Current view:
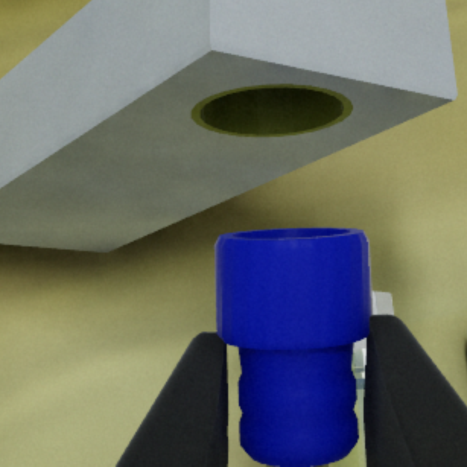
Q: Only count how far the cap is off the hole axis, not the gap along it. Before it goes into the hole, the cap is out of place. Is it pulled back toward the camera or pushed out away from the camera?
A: Pulled back

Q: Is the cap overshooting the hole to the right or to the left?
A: right

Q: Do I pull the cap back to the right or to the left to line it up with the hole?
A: left

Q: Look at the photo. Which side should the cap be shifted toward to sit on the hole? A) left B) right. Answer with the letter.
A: A

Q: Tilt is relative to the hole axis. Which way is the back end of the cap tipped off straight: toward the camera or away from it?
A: The back end is tipped away from the camera.

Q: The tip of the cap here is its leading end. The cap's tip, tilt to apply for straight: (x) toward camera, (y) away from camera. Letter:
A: y
